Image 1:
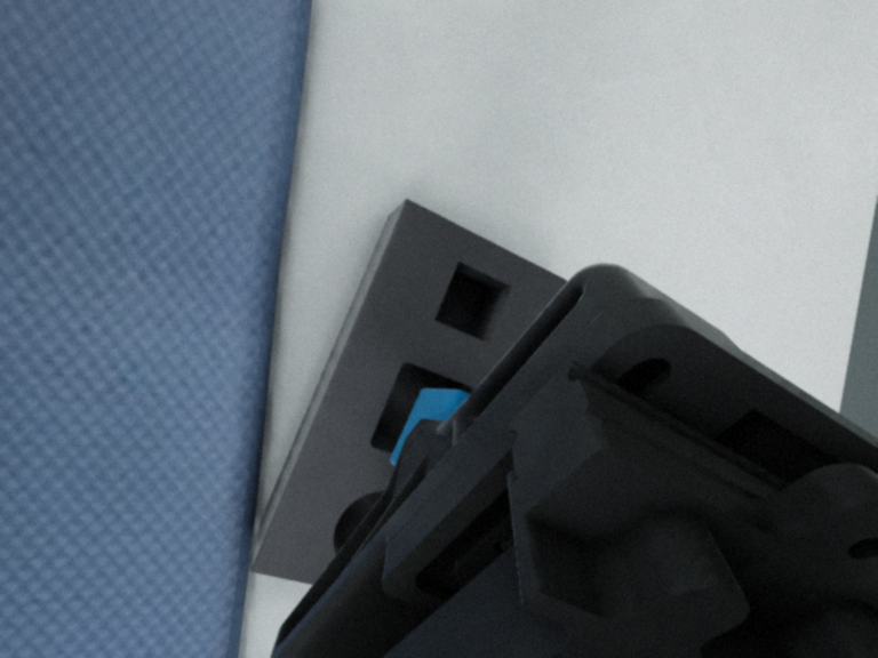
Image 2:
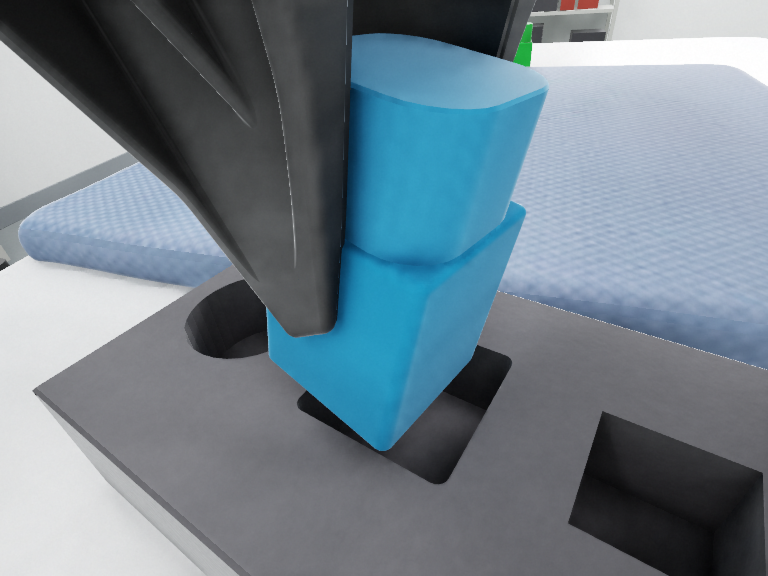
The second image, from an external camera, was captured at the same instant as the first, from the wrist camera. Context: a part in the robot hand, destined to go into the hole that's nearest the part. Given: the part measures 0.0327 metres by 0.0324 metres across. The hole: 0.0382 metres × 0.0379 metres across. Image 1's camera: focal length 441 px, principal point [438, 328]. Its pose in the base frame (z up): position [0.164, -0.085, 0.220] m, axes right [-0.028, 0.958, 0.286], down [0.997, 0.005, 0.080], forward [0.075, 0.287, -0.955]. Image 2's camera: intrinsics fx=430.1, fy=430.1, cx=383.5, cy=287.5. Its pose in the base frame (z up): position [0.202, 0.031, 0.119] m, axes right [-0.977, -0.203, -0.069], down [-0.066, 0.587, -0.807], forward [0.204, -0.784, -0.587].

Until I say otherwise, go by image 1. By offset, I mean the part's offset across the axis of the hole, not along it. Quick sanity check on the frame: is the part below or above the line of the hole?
Below

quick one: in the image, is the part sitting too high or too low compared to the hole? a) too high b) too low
b

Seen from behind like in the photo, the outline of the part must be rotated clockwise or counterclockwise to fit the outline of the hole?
counterclockwise

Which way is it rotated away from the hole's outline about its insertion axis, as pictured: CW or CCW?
CW

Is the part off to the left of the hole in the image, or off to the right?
It's off to the right.

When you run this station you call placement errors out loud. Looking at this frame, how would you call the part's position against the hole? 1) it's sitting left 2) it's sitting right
2

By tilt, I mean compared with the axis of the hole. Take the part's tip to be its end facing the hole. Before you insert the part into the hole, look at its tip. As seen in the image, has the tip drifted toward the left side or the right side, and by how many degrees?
The left side, 3 degrees

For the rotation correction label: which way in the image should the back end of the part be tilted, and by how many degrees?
Left, 3°

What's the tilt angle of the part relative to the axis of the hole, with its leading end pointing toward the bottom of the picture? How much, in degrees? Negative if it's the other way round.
12

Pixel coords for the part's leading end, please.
[440, 439]

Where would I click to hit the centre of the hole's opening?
[427, 417]

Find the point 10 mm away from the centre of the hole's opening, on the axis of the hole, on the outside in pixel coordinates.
[433, 424]

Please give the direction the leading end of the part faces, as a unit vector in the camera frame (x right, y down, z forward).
[-0.33, 0.13, 0.93]

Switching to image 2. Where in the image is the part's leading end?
[373, 355]

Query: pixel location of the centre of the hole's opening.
[407, 381]

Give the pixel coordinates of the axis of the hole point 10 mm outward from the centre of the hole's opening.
[405, 350]

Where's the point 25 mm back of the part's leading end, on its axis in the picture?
[389, 265]

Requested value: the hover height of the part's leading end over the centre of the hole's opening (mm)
11 mm

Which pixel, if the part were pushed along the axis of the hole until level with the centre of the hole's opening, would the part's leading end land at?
[377, 388]

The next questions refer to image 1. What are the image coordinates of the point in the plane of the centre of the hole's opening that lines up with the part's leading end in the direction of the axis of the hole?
[433, 432]
